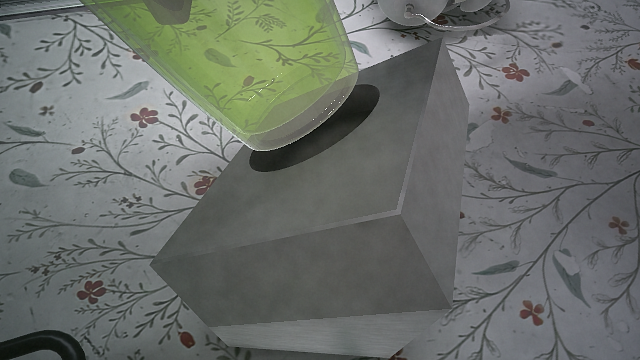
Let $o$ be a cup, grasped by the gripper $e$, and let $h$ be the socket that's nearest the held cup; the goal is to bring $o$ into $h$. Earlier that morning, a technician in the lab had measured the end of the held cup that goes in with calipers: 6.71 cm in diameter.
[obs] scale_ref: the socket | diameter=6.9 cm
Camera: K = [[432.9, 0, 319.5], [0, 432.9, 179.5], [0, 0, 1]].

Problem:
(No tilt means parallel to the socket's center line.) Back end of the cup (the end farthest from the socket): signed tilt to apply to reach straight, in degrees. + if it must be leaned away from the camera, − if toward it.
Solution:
6°

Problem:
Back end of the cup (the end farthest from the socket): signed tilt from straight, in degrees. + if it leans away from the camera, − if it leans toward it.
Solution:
-6°

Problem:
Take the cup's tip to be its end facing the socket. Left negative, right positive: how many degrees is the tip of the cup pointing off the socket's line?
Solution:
5°

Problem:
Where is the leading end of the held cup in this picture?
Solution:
(301, 105)

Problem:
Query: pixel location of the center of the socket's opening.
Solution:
(312, 125)

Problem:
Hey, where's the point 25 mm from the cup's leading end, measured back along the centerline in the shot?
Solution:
(269, 60)

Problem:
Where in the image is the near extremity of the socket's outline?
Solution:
(326, 149)

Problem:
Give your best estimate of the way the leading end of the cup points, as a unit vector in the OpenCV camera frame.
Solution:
[0.54, 0.67, 0.51]

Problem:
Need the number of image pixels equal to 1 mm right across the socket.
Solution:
2.1

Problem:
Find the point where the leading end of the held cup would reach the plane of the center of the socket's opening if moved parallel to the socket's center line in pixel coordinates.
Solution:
(313, 124)

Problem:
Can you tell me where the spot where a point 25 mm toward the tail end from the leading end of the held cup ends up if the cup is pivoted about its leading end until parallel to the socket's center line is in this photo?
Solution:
(272, 56)
